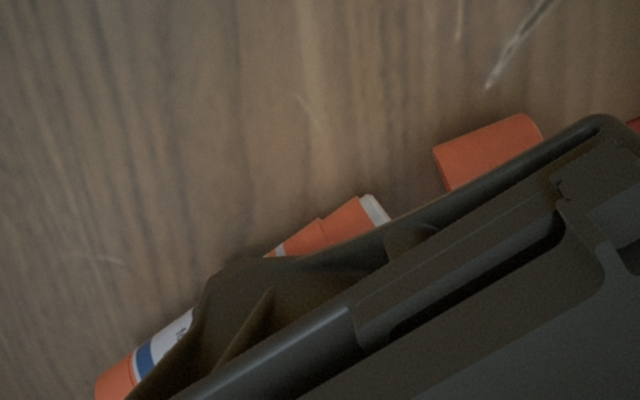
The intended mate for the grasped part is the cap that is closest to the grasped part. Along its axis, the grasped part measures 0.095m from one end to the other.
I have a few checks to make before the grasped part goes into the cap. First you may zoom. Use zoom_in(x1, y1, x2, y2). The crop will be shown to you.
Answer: zoom_in(340, 120, 500, 280)
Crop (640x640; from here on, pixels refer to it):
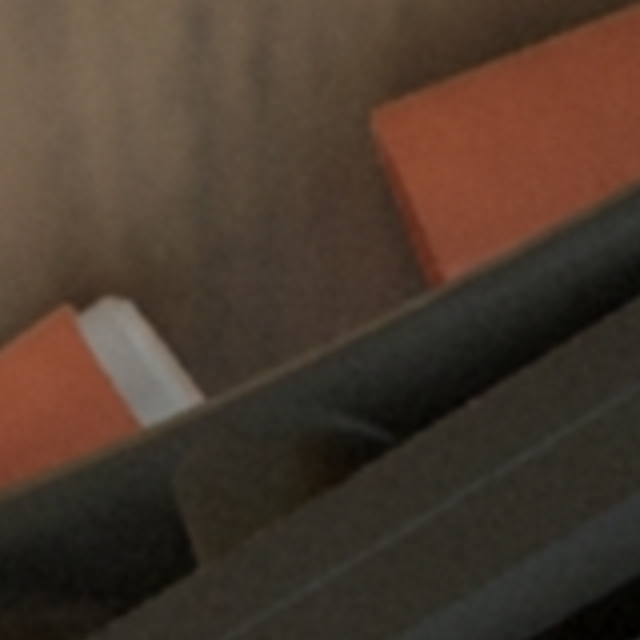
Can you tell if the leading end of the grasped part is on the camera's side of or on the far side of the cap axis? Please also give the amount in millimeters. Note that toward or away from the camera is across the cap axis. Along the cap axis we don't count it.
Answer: Unclear from this view: somewhere between 22.0 mm to the camera's side and 4.0 mm to the far side. I'd look again from closer, or from another side.
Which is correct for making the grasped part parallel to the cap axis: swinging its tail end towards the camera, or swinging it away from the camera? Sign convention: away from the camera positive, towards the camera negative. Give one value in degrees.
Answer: 1
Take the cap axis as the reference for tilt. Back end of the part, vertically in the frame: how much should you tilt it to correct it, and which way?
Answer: 14°, up
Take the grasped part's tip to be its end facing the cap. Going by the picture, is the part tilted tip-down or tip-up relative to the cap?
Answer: tip-up
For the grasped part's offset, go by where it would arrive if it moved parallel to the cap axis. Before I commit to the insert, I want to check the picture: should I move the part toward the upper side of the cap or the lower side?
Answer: Move it toward the upper side in the picture.
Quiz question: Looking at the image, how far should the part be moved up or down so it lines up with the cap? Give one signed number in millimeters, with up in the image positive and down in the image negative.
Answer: +2.0 mm
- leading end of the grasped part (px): (206, 410)
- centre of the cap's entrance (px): (439, 288)
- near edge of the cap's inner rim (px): (446, 284)
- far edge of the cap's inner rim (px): (432, 291)
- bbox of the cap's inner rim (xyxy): [374, 128, 505, 448]
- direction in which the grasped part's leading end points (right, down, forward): [0.81, -0.58, -0.11]
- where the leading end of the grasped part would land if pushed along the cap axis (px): (451, 315)
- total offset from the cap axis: 2.6 mm
